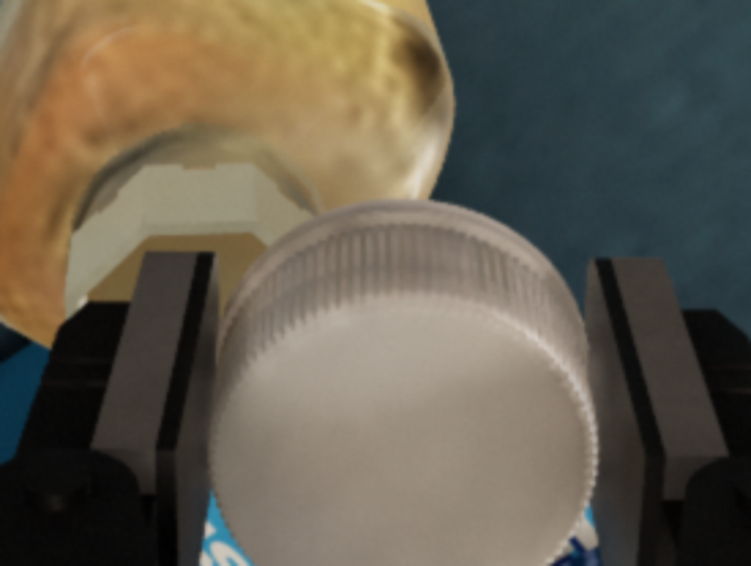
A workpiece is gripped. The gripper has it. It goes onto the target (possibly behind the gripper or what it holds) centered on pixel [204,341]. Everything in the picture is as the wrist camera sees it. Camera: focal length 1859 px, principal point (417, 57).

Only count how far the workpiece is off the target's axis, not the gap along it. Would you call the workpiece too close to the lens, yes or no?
Yes
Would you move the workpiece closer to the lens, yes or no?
No
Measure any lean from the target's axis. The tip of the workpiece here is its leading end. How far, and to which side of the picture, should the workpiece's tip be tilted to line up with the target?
5° to the left
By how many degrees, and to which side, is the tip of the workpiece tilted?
5° to the right
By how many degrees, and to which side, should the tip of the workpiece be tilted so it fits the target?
5° to the left
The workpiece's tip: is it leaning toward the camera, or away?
away
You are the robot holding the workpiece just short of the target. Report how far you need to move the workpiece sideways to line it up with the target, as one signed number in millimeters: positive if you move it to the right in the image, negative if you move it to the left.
-19.8 mm
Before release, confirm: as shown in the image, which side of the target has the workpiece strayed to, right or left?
Right
